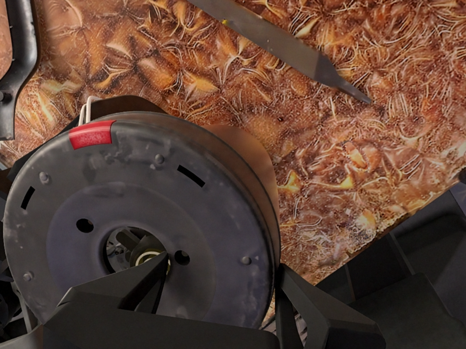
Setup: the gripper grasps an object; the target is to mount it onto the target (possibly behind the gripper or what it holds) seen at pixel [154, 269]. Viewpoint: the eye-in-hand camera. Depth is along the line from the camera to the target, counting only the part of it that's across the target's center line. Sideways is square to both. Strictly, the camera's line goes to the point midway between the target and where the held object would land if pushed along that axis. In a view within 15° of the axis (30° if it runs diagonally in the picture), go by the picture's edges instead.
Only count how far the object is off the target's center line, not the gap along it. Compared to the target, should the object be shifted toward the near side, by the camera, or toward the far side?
Toward the far side, 17 mm.
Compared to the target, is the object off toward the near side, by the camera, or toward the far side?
Toward the near side, 17 mm.
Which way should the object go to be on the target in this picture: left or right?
right
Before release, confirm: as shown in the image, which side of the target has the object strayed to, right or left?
Left
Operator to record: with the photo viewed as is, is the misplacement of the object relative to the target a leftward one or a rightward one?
Leftward
